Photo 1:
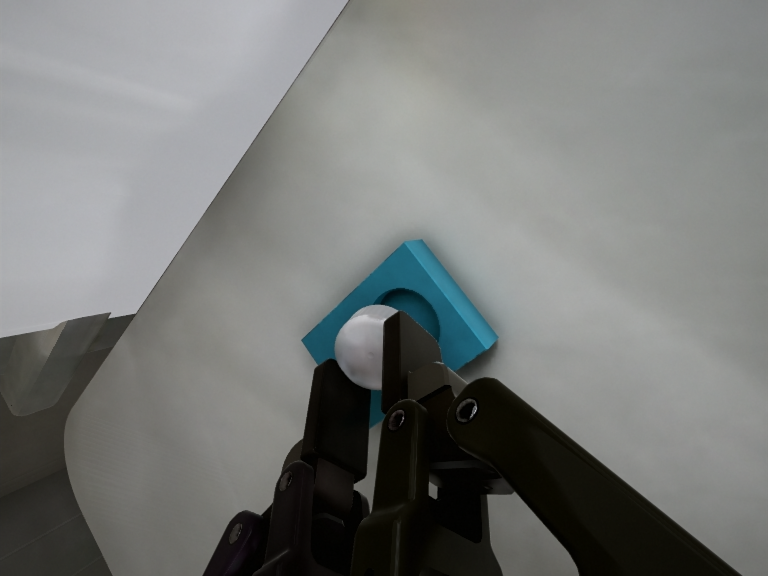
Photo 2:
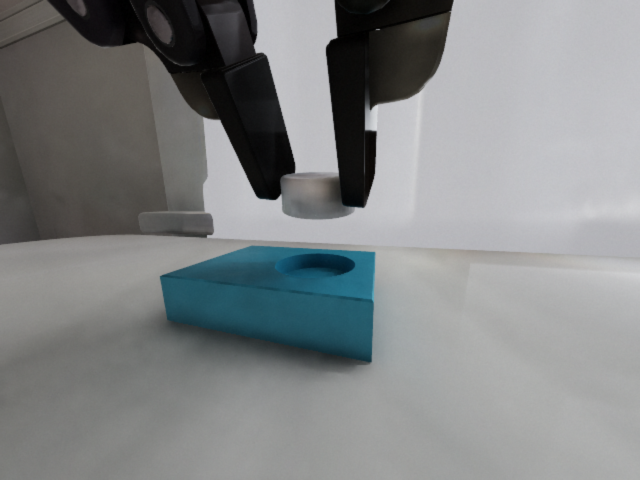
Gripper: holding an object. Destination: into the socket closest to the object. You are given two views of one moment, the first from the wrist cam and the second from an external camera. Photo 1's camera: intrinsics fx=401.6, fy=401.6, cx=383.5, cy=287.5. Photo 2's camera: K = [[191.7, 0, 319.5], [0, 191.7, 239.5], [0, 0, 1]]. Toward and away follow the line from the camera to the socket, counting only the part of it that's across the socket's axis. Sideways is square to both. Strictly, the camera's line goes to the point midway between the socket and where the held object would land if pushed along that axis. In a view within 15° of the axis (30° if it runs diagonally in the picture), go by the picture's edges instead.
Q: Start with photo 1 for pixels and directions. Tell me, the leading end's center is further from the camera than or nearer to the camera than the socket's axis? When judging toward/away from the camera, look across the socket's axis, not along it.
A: Nearer
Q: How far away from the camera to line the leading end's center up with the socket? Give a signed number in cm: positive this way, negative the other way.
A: +0.23
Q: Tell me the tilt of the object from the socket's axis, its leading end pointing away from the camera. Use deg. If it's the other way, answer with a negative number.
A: +6
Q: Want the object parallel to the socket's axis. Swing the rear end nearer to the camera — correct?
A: No
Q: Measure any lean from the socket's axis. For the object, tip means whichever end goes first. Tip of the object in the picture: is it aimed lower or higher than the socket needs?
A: higher
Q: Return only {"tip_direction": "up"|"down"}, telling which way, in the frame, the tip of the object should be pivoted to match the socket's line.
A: {"tip_direction": "down"}
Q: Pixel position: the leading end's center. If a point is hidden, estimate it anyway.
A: [381, 340]
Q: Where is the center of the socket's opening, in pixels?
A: [402, 327]
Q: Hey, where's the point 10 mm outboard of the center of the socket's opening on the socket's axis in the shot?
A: [391, 333]
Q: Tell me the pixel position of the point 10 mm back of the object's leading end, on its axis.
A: [372, 352]
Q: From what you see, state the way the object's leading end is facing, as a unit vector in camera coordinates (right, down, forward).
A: [0.28, -0.28, 0.92]
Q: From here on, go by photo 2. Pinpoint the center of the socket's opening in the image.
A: [315, 263]
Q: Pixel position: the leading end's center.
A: [318, 208]
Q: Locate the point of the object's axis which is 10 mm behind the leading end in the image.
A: [318, 181]
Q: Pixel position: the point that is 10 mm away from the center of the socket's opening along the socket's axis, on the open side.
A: [314, 239]
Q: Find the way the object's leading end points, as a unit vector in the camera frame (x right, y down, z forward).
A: [0.01, 0.91, 0.41]
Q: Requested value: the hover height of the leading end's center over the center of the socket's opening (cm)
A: 2.28
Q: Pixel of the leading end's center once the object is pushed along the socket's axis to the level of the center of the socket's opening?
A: [319, 264]
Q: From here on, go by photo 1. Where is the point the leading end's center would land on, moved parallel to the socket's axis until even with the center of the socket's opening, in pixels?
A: [407, 326]
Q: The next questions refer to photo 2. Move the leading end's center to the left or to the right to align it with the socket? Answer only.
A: Left
